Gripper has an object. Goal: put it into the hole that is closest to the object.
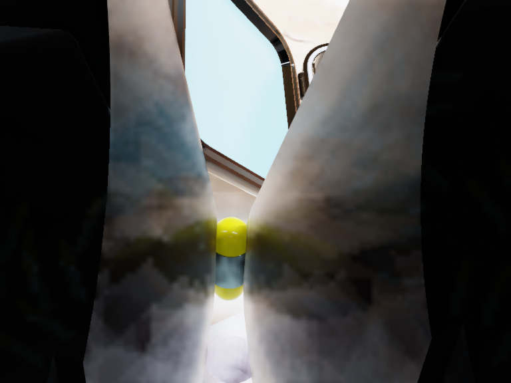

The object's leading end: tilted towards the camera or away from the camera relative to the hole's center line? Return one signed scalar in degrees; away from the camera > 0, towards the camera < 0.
0
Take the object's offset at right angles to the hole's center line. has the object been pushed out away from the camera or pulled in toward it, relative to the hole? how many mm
pushed out away from the camera, 7.2 mm
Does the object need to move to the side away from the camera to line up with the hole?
No
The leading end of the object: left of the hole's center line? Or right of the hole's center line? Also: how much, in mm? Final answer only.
Left, 2.3 mm
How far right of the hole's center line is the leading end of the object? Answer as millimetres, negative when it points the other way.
-2.3
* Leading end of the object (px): (228, 295)
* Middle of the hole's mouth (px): (232, 358)
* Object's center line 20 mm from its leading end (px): (231, 227)
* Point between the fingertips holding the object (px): (228, 247)
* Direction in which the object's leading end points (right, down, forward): [-0.07, 0.85, 0.52]
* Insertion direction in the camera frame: [-0.09, 0.85, 0.52]
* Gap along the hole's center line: 13.2 mm
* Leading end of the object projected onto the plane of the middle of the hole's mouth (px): (225, 333)
